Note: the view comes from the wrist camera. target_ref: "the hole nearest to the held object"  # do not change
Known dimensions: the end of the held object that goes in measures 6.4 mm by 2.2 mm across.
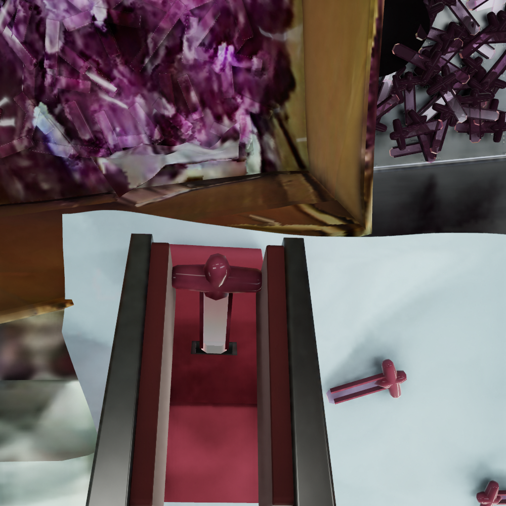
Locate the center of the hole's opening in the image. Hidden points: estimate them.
(214, 347)
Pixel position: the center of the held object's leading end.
(214, 349)
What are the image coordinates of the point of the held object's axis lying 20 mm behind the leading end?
(216, 296)
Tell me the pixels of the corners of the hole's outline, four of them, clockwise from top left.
(196, 342), (232, 343), (232, 353), (195, 352)
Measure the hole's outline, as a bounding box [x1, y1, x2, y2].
[195, 342, 232, 353]
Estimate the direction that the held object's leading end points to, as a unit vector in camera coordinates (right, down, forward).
[-0.07, 0.66, 0.75]
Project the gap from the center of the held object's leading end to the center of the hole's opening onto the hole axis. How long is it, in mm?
1.7 mm
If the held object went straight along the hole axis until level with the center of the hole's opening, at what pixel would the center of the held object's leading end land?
(213, 355)
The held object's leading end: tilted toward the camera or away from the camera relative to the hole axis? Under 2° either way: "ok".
away
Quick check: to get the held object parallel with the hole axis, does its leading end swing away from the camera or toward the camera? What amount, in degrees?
24.6° toward
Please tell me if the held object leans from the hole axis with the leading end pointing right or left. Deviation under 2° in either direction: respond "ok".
ok
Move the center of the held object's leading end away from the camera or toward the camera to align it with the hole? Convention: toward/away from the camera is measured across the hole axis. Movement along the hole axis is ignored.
away
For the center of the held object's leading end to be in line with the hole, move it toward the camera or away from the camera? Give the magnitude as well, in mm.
3.2 mm away
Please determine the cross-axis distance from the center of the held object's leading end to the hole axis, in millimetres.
3.2
